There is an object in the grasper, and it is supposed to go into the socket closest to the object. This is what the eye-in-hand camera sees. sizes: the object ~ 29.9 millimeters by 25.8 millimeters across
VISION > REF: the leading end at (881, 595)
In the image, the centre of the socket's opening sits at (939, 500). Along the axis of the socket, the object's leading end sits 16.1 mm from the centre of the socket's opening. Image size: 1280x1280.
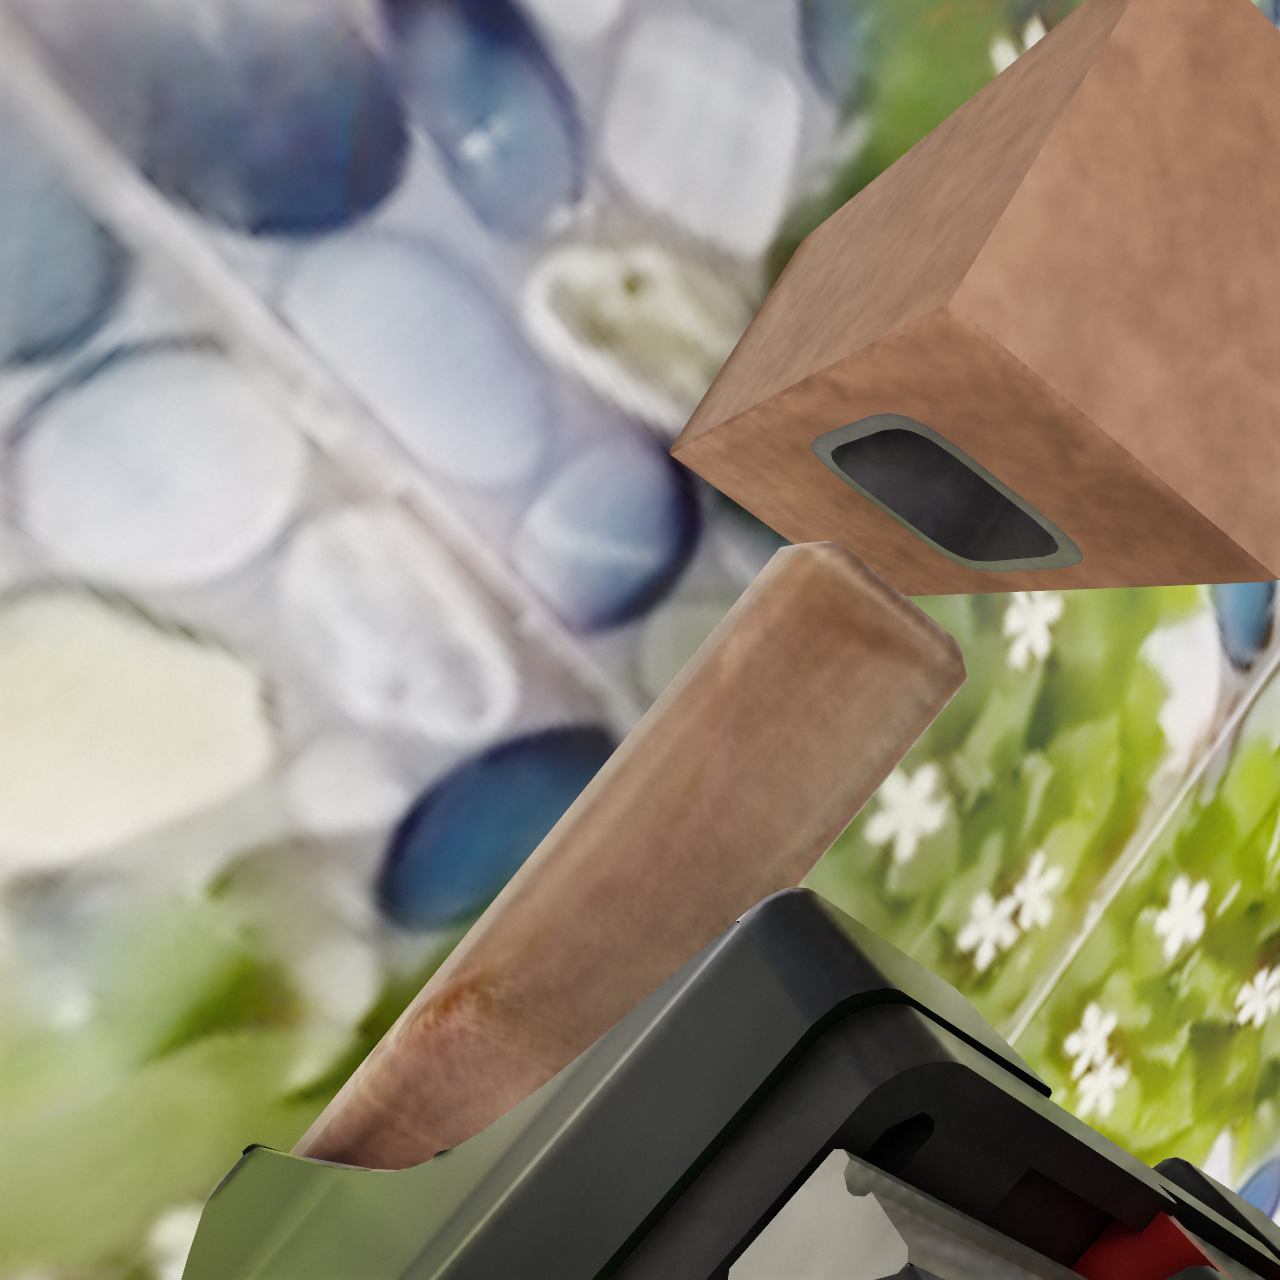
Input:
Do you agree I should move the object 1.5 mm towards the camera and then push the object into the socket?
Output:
Not yet. Swing the object's rear end 9 deg right and 6 deg towards the camera, pivoting on its leading end. Twist it 9 deg clockwise, as seen from its rear end. Then make that move, and guide it straight in.
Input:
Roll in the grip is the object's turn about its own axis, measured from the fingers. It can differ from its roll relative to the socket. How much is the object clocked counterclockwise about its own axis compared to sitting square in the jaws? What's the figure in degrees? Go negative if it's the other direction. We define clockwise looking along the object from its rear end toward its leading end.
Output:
23
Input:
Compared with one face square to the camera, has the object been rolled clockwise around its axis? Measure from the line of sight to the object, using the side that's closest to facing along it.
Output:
Yes
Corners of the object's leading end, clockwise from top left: (792, 539), (831, 531), (983, 659), (922, 648)
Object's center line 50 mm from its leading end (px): (662, 864)
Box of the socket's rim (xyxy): [831, 428, 1058, 561]
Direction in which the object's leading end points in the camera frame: [0.63, -0.78, 0.00]
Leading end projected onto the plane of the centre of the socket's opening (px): (935, 502)
